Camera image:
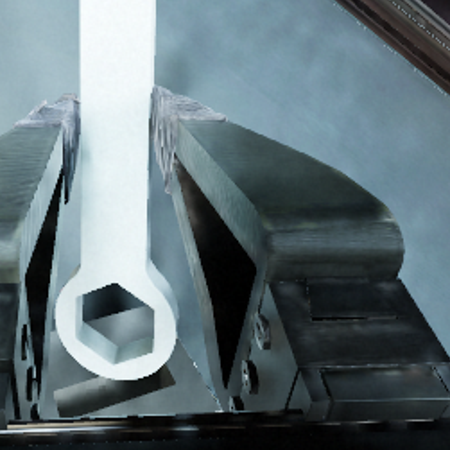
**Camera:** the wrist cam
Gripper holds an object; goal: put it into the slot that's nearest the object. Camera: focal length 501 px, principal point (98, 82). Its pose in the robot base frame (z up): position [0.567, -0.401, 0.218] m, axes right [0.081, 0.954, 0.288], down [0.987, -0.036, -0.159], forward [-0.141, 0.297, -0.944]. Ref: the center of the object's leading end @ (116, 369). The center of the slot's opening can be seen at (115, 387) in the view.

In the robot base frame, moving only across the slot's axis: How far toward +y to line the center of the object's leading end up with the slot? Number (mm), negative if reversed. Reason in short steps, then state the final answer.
Move to the right ≈ -0.2 mm, along [0.11, 0.94, 0.33]
Move further from the camera ≈ 0.2 mm, along [-0.47, 0.34, -0.81]
y: -0.2 × 0.94 + 0.2 × 0.34 = -0.1 mm
Answer: -0.1
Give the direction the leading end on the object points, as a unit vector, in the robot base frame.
[0.95, 0.01, -0.31]
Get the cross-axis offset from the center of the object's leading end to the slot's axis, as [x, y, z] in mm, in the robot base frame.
[-0.1, -0.2, -0.2]
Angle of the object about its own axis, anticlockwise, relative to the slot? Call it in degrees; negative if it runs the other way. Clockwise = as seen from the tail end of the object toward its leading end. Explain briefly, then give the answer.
Across its leading end, its midline runs from (93, 365) to (139, 373)
Matched to the slot, that would run from (94, 374) to (137, 363)
So it's rolled about 33° clockwise
Answer: -33
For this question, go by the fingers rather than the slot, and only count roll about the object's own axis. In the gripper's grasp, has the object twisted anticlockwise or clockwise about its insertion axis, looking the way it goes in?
Clockwise
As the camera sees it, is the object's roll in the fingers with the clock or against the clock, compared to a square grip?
with the clock
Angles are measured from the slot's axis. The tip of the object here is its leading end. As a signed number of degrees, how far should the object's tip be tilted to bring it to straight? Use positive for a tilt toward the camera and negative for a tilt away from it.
-11°
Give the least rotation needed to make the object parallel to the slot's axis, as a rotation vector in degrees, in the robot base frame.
[1, 11, 3]
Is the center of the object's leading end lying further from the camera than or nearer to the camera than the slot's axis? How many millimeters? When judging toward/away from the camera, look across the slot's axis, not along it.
Nearer, 0.2 mm
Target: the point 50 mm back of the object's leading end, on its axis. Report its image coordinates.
(117, 220)
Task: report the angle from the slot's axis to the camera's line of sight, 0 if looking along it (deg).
38°
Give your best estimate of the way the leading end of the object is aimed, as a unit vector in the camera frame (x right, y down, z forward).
[0.00, 0.99, 0.17]
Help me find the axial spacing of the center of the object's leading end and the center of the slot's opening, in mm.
8.4 mm
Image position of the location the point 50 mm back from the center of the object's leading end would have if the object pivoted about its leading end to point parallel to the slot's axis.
(118, 238)
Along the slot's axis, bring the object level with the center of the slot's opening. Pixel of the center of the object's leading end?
(115, 388)
